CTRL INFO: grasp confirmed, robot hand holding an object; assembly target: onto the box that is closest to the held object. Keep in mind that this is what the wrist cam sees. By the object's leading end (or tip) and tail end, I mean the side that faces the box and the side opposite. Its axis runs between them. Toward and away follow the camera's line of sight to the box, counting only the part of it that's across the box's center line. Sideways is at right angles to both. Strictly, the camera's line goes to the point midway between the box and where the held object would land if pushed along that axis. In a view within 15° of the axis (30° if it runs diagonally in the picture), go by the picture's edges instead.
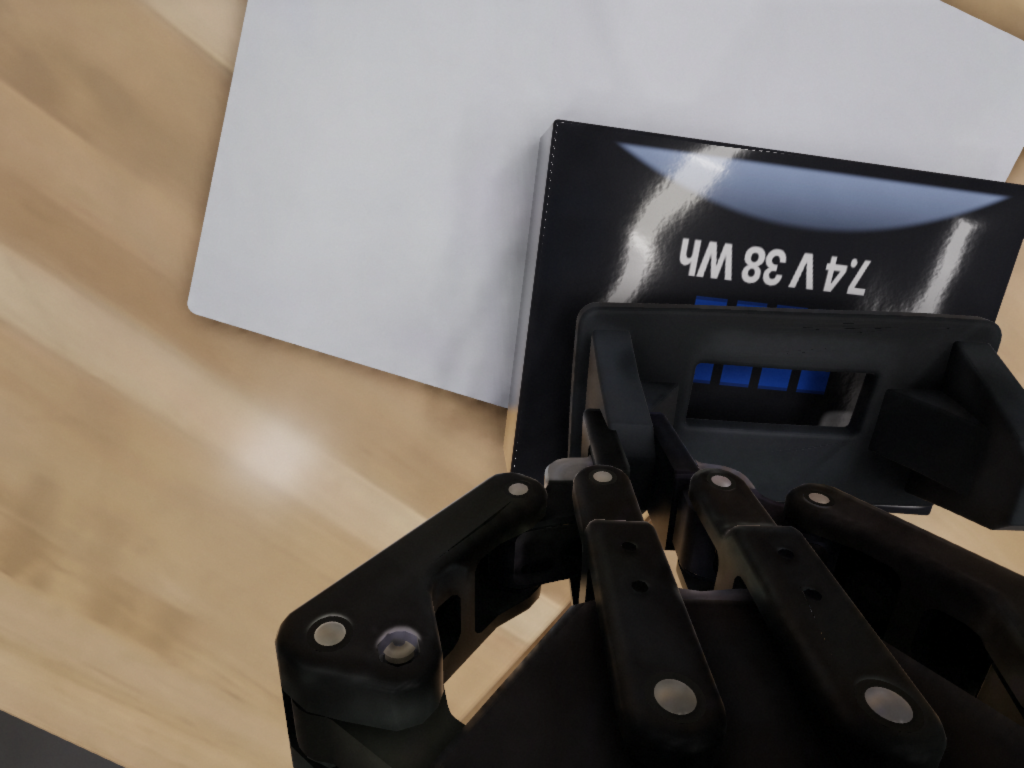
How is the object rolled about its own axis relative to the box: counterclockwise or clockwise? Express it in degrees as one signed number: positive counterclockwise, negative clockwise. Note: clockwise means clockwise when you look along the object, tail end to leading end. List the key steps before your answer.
Across its leading end, its midline runs from (745, 486) to (786, 304)
Matched to the box, that would run from (738, 485) to (794, 305)
So it's rolled about 5° counterclockwise
So: 5
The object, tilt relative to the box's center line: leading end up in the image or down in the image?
Up
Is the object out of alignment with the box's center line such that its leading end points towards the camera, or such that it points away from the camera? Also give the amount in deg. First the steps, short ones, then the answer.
Leading end at (764, 401)
50 mm back along its center line: (839, 475)
If it were straight, that would be at (859, 457)
The difference has a component of 5.3 px towards the camera
At about 3.28 px/mm, that's 5.3 / 3.28 = 1.6 mm
Its tail end leans asin(1.6 / 50) = 2° that way, so its leading end points away from the camera
So: Away, 2°
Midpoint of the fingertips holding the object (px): (620, 439)
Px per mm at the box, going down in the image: 2.9
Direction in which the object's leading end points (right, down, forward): [0.01, -0.37, 0.93]
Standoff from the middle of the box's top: 11.4 mm
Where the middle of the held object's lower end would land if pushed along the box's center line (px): (749, 392)
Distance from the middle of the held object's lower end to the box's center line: 19.2 mm
